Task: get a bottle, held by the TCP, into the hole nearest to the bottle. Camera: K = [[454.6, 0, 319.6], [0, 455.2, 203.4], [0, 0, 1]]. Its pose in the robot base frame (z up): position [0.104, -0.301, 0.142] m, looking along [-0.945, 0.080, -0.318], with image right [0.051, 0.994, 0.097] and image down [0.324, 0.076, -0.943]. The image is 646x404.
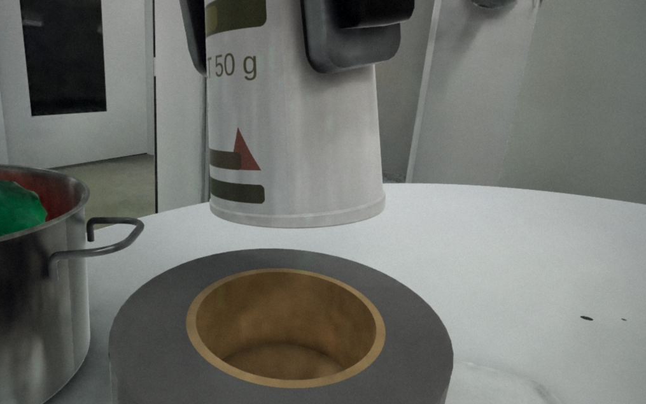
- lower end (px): (298, 204)
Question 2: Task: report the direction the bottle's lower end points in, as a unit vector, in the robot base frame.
[0.11, 0.10, -0.99]
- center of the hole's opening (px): (287, 315)
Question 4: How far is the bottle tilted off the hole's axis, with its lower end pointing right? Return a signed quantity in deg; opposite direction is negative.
+6
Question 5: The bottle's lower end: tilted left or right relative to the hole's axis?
right
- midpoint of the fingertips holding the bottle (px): (291, 78)
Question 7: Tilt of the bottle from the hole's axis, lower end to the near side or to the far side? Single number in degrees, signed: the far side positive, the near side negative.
-6
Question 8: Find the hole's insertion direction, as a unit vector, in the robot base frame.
[0.00, 0.00, -1.00]
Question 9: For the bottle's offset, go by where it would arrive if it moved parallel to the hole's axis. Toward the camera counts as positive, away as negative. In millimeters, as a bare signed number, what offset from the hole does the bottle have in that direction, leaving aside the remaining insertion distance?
-1.0
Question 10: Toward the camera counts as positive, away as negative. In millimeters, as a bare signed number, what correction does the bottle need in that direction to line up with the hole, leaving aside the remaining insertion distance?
1.0
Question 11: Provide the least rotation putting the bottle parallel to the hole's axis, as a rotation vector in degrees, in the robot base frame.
[-6, 6, 0]
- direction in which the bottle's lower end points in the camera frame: [0.01, 0.98, 0.22]
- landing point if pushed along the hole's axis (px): (288, 313)
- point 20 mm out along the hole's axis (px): (293, 248)
